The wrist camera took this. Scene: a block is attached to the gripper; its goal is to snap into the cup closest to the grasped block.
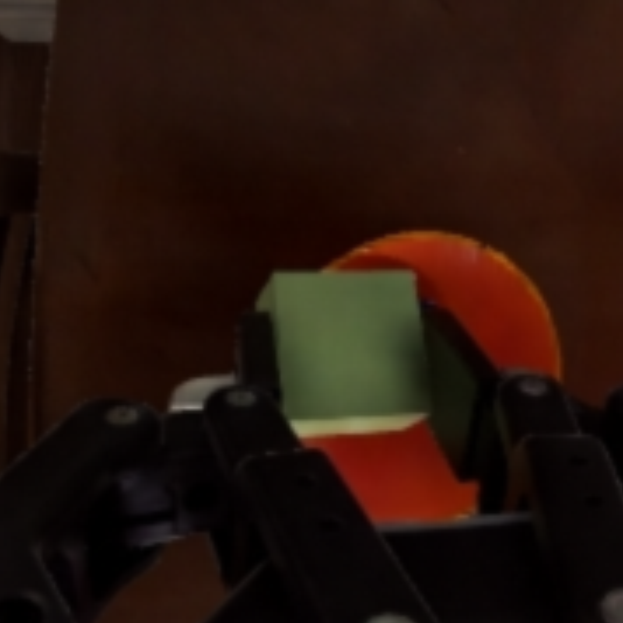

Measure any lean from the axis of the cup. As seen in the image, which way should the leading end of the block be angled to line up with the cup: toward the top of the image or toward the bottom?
top
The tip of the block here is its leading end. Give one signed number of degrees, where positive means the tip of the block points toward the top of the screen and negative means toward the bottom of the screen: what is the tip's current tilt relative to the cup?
-26.5
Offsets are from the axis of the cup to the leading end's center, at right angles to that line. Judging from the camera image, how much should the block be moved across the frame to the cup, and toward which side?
24.2 mm toward the right
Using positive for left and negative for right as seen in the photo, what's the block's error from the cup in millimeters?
+24.2 mm
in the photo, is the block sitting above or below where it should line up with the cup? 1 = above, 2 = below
1
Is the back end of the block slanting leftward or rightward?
It slants rightward.
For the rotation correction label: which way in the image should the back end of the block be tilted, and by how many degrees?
Left, 9.5°
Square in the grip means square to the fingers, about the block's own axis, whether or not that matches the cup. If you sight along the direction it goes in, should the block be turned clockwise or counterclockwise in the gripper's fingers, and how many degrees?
Clockwise, 3.6 degrees
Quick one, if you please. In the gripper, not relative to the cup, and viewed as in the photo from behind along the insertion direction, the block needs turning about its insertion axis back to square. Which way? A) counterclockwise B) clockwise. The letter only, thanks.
B
